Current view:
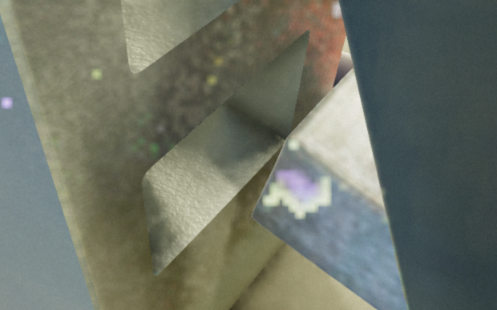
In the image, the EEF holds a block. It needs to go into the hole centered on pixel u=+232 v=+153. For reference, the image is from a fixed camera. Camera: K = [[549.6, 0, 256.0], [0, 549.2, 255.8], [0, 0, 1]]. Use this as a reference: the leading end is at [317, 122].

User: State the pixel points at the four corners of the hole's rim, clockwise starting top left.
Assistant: [140, 175], [311, 25], [289, 138], [153, 281]
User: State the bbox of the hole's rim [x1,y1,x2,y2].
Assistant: [140, 25, 311, 281]
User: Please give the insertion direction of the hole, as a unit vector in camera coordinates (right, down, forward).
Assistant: [-0.83, -0.51, 0.25]
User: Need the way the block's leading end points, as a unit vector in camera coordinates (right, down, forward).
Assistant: [-0.80, -0.59, 0.11]
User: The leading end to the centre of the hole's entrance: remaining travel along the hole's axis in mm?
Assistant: 5 mm
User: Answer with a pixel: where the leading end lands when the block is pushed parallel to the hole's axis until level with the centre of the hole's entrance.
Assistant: [298, 112]
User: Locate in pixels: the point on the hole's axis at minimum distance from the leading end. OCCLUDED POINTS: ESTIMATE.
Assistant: [254, 165]
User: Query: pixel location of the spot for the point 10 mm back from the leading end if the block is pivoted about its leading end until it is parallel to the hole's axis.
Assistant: [353, 141]
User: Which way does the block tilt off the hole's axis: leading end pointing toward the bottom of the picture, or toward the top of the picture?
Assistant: Up
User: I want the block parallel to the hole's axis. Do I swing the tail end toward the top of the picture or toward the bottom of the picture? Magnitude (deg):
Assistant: 6° up
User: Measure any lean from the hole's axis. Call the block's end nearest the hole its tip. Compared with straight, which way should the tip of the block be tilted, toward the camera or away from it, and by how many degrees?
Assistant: Away from the camera, 7°
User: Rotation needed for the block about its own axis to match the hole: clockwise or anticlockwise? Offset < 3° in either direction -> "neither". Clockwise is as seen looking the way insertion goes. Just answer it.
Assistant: neither
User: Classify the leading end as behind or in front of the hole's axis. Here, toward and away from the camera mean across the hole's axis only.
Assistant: Behind
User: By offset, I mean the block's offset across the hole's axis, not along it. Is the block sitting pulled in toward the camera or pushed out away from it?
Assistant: Pushed out away from the camera, 26 mm.
